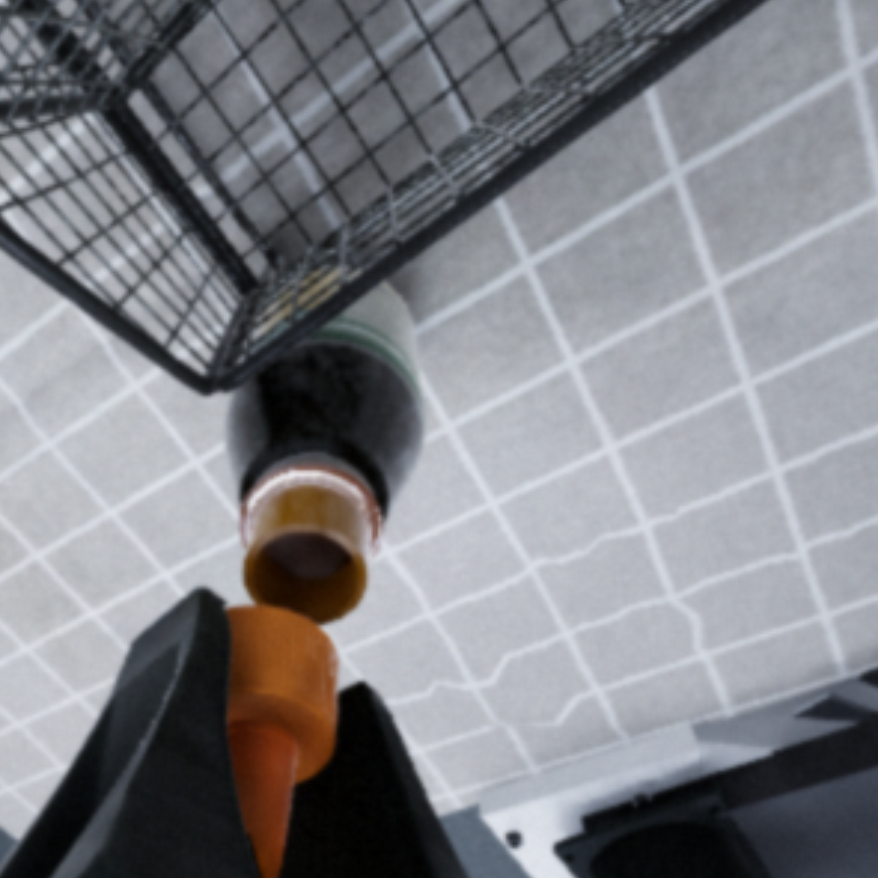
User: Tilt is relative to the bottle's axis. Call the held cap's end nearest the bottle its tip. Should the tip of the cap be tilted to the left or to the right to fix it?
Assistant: The tip should be tilted to the right.
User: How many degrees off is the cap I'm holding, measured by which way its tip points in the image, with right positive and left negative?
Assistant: -4°
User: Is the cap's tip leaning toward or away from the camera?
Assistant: It's leaning toward the camera.
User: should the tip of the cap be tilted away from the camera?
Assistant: yes
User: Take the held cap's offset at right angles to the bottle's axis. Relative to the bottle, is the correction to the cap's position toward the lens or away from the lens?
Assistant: Toward the lens
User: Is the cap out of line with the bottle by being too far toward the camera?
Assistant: No
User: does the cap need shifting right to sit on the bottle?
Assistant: yes
